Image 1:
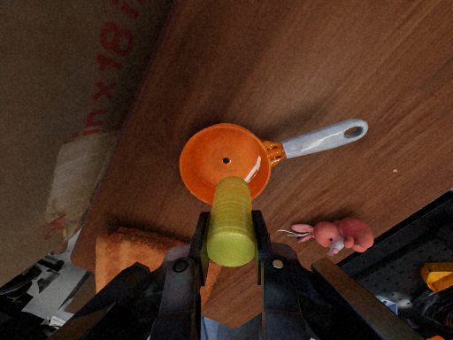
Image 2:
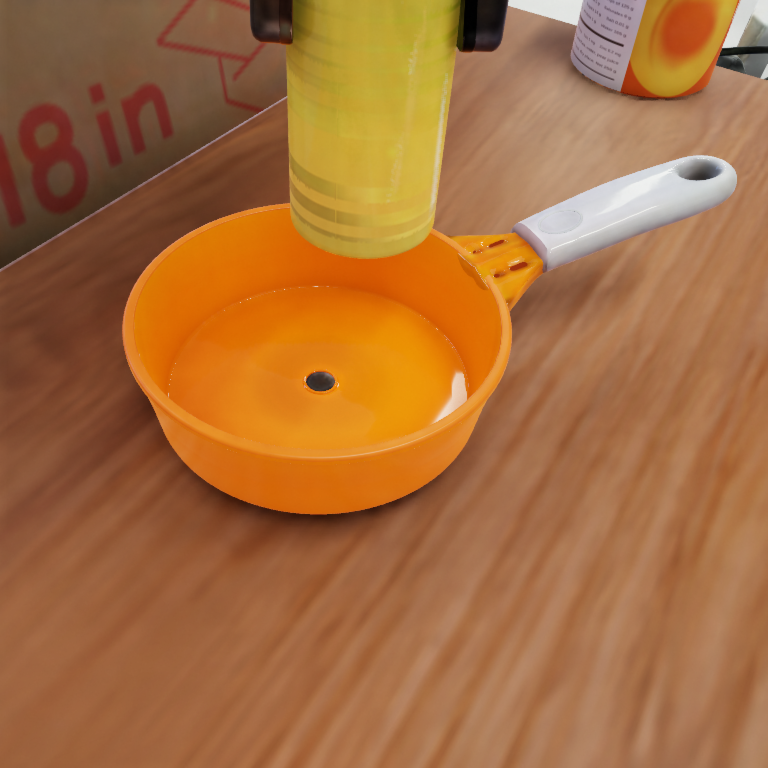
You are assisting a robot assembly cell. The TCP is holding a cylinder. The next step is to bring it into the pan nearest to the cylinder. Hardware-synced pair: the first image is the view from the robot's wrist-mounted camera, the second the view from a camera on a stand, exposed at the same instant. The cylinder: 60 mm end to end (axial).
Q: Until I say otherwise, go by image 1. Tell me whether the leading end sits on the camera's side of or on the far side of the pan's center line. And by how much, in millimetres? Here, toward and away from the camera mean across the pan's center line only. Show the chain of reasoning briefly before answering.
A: Image 1: leading end at [232, 190], pan at [224, 170]
Image 2: leading end at [362, 216], pan at [321, 308]
Let g be the gap along the axis, d the offset away from image 1's camera, and s the offset to the right in image 1
s ≈ 8.4 mm
In image 1 it looks 15.8 mm out along the axis: 0.47 g + 0.88 d - 0.04 s = 15.8
In image 2 it looks 19.0 mm out along the axis: 0.76 g - 0.65 d - 0.04 s = 19.0
Solving: g = 28.2 mm, d = 3.3 mm
=> far side, 3.3 mm

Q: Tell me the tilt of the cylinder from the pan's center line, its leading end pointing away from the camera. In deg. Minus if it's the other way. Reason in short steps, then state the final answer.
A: If it were straight, the cylinder would be seen about 34° from end-on
It's seen about 35° from end-on
Its tail end leans 35 - 34 = 1° away from the camera, so its leading end points towards the camera
=> -1

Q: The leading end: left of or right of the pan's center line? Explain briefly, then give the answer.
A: Leading end at [232, 190], pan at [224, 170]
Gap along the axis ≈ 28.2 mm
Pushed straight in, it lands at [233, 174]
Its miss has a component of 8.6 px right
Scale that way ≈ 1.02 px/mm
Offset = 8.6 / 1.02 = 8.4 mm
=> right

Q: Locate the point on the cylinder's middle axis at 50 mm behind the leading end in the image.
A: [230, 237]

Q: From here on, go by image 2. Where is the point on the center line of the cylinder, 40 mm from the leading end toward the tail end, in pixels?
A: [373, 16]

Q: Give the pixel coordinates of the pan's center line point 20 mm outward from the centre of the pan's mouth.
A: [322, 237]

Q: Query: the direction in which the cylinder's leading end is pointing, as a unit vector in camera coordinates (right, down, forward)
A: [-0.06, 0.69, 0.72]

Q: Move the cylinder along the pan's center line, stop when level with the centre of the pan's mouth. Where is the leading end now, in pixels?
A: [356, 320]
